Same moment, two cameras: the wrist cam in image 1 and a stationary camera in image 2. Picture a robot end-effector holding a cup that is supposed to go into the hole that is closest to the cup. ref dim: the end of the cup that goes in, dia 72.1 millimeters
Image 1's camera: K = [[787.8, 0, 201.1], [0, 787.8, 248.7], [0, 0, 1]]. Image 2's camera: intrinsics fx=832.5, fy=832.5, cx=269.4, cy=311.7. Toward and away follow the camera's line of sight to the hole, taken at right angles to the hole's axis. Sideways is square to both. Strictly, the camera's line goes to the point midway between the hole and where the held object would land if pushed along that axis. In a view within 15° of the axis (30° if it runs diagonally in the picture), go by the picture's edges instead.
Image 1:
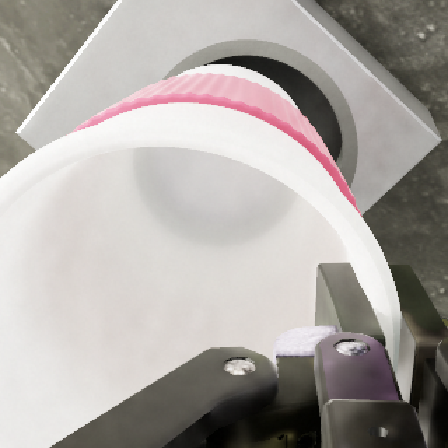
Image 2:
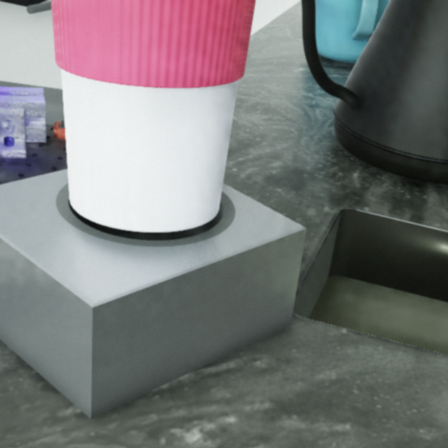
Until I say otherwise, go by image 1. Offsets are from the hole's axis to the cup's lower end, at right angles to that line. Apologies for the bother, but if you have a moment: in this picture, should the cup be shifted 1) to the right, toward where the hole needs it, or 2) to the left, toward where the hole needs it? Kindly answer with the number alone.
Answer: 1
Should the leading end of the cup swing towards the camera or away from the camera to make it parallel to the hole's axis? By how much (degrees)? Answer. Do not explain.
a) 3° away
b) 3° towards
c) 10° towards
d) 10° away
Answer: b
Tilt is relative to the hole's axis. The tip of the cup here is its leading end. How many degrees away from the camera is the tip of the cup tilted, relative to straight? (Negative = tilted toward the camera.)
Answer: 3°
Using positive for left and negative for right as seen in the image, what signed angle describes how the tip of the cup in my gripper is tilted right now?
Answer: 4°
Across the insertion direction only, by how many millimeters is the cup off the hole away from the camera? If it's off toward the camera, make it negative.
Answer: +4.8 mm
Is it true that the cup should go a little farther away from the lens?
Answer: No
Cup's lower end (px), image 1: x=220, y=154
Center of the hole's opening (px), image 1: x=246, y=151
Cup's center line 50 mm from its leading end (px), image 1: x=210, y=192
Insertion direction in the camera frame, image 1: [0.17, -0.37, 0.91]
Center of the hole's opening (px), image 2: x=147, y=203
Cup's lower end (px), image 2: x=145, y=204
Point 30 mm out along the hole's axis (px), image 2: x=150, y=144
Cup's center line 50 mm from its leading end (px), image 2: x=150, y=96
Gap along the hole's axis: 3.9 mm
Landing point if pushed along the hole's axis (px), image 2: x=144, y=212
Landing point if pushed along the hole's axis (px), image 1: x=222, y=152
